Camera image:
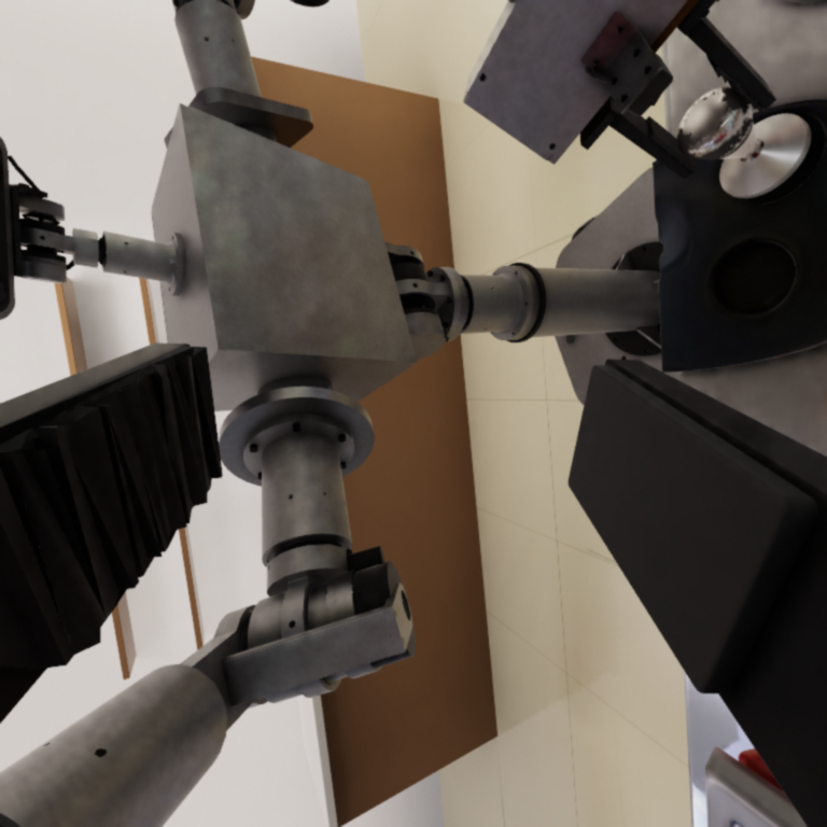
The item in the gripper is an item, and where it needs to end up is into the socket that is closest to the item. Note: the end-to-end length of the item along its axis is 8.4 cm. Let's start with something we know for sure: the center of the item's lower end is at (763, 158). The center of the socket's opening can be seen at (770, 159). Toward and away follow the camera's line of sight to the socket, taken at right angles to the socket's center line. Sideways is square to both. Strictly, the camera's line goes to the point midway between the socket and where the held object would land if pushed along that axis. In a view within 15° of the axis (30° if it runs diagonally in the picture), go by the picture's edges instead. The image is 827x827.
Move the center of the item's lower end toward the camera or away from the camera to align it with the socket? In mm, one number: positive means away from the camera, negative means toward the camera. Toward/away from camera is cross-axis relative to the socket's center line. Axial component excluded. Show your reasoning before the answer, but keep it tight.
Leading end at (763, 158), socket at (770, 159)
Gap along the axis ≈ 9.0 mm
Pushed straight in, it lands at (769, 160)
Its miss has a component of 0.1 px away from the camera
Scale that way ≈ 1.25 px/mm
Offset = 0.1 / 1.25 = 0.1 mm
Answer: -0.1

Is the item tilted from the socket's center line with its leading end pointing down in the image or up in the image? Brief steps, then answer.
Leading end at (763, 158)
50 mm back along its center line: (728, 136)
If it were straight, that would be at (727, 149)
The difference has a component of 14.3 px up in the image
At about 1.81 px/mm, that's 14.3 / 1.81 = 7.9 mm
Its back end leans asin(7.9 / 50) = 9° that way, so its leading end points down in the image
Answer: down

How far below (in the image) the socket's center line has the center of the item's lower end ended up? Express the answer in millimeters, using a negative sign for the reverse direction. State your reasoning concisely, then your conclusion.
Leading end at (763, 158), socket at (770, 159)
Gap along the axis ≈ 9.0 mm
Pushed straight in, it lands at (769, 160)
Its miss has a component of 0.7 px down in the image
Scale that way ≈ 1.69 px/mm
Offset = 0.7 / 1.69 = 0.4 mm
Answer: 0.4
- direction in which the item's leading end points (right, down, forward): [0.89, 0.06, 0.45]
